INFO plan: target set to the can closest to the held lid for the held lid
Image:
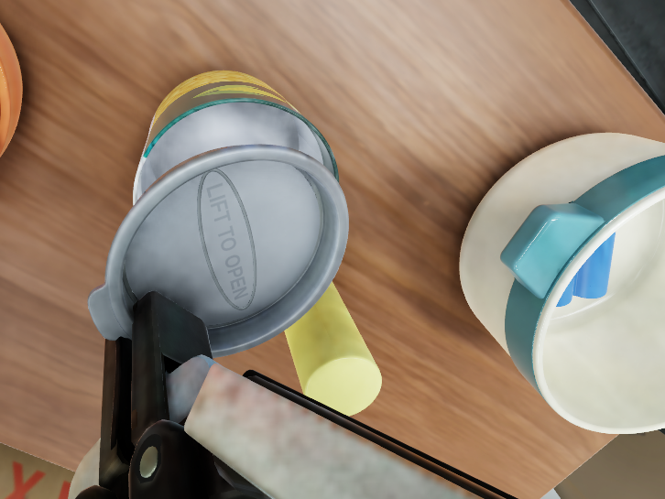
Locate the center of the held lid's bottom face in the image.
(228, 243)
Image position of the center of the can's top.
(238, 199)
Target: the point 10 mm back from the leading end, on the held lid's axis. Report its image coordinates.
(240, 265)
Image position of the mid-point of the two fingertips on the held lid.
(157, 326)
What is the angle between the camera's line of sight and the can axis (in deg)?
27
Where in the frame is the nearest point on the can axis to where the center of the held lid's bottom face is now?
(245, 225)
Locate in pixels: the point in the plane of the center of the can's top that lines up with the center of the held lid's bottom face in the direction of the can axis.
(223, 215)
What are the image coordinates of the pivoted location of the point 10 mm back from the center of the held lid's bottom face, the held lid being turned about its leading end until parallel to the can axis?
(232, 264)
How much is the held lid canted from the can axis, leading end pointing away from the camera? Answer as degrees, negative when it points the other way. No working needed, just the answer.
-8
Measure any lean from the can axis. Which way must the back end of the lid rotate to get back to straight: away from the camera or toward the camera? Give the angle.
Toward the camera, 8°
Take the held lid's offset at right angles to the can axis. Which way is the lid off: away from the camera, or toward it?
away
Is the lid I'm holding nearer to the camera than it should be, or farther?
It's farther than it should be.
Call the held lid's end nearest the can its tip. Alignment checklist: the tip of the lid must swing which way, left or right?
right
